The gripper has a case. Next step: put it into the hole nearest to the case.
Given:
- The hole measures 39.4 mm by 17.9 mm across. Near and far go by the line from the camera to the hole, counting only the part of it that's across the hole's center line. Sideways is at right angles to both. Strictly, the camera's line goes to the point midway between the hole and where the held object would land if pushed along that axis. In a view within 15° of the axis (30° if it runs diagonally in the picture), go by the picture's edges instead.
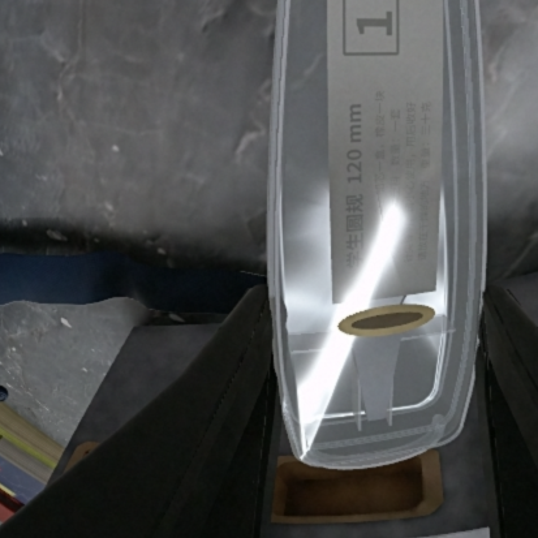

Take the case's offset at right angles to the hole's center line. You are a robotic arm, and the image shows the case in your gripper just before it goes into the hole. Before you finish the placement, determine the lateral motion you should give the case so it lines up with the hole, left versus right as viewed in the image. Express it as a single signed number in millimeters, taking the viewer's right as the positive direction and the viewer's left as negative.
-10 mm
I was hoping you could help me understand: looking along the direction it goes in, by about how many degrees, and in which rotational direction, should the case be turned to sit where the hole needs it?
15.3° clockwise
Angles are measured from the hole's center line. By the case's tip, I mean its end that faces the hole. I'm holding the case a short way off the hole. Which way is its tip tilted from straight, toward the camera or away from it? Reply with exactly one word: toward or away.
toward
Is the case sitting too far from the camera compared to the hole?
Yes
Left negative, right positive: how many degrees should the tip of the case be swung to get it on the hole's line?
15.7°
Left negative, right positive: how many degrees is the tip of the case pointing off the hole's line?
-15.7°
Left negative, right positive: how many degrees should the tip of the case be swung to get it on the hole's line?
15.7°
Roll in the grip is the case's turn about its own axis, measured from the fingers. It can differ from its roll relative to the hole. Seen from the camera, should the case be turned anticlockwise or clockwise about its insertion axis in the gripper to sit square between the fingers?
Clockwise
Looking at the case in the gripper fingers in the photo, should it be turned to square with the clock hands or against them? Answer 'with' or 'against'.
with
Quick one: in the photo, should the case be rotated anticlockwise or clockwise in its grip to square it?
It should be rotated clockwise in its grip.
